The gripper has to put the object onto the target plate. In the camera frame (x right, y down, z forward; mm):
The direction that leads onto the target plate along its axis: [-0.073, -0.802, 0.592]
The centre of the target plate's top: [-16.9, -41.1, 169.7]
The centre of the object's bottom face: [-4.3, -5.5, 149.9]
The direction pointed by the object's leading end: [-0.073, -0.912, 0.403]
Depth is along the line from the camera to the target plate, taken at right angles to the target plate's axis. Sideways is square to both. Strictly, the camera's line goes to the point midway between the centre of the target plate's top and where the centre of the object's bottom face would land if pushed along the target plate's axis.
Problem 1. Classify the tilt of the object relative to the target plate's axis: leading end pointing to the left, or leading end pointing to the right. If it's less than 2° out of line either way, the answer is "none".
none

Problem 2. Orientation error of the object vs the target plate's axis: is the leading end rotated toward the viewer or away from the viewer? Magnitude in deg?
13° toward

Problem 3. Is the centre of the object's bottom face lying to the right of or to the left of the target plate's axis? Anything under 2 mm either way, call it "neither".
Right

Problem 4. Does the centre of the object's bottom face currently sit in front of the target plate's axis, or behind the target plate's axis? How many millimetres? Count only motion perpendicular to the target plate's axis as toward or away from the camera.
5.0 mm behind
